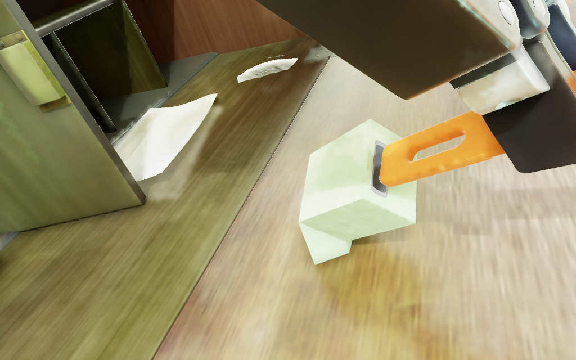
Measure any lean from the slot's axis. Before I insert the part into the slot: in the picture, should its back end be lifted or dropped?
Lifted
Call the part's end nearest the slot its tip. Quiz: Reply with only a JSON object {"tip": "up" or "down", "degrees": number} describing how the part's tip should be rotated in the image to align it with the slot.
{"tip": "down", "degrees": 3}
